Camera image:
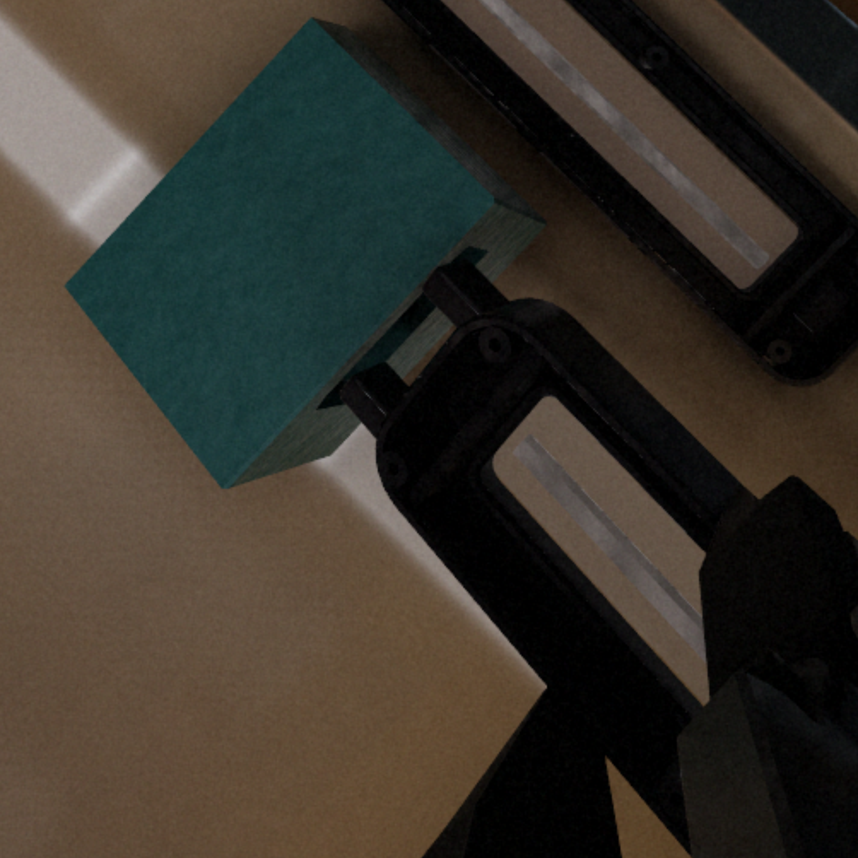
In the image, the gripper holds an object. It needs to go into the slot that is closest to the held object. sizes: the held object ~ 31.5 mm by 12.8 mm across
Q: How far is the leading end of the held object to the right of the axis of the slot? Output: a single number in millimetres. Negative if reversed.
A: 0.0
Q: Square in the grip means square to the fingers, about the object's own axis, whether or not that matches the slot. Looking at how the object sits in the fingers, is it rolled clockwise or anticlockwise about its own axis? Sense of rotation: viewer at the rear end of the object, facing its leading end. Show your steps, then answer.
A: Across its leading end, its midline runs from (352,387) to (452,259)
Square in the fingers, that would run from (343,390) to (459,258)
So it's rolled about 11° anticlockwise
Answer: Anticlockwise
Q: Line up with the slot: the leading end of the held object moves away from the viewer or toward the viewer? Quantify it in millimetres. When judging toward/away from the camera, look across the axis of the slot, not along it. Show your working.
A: Leading end at (400,325), slot at (403,328)
Gap along the axis ≈ 2.6 mm
Pushed straight in, it lands at (387,310)
Its miss has a component of 23.3 px toward the viewer
Scale that way ≈ 1.58 px/mm
Offset = 23.3 / 1.58 = 14.7 mm
Answer: 14.7 mm away
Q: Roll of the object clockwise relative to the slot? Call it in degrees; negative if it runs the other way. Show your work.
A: Across its leading end, its midline runs from (352,387) to (452,259)
Matched to the slot, that would run from (340,391) to (462,258)
So it's rolled about 17° anticlockwise
Answer: -17
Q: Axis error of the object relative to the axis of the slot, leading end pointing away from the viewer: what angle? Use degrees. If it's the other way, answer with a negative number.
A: 1
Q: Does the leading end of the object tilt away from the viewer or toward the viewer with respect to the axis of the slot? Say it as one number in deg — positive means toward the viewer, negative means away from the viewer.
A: -1
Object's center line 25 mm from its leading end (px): (533,469)
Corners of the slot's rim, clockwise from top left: (466,245), (489,250), (346,403), (312,411)
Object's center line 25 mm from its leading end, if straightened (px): (533,469)
